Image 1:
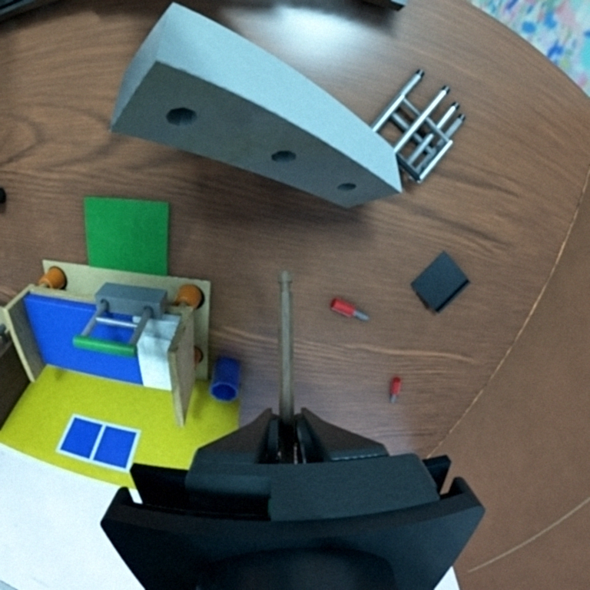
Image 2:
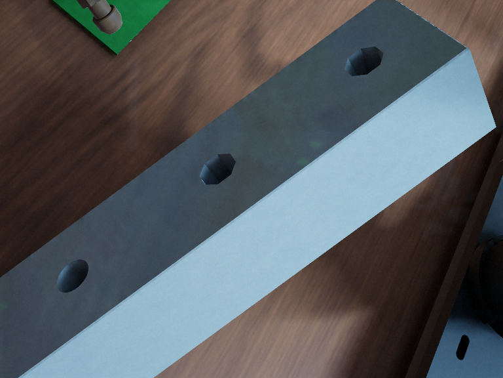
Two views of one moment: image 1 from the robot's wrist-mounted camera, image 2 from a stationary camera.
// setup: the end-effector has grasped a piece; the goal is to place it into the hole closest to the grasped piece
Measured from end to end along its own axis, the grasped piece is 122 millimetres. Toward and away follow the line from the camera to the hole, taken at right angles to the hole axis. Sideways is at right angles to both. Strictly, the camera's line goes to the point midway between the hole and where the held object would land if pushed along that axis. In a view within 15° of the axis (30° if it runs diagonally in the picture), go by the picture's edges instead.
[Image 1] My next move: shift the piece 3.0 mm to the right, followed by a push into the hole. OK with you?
Not yet. Swing the piece's rear end 3° to the right, pivoting on its leading end. Then make that move, and slide it straight in.
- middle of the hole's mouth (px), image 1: (283, 156)
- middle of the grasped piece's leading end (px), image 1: (285, 270)
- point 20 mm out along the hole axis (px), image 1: (285, 188)
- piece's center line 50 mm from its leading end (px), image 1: (285, 367)
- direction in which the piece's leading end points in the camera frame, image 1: [-0.01, -1.00, 0.05]
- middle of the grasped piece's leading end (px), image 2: (114, 28)
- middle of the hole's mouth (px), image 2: (217, 169)
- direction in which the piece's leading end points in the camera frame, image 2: [0.44, 0.63, 0.63]
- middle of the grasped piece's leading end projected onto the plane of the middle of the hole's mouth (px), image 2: (219, 162)
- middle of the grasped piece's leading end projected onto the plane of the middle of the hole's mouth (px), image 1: (278, 157)

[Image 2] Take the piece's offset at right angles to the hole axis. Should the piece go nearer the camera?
Yes
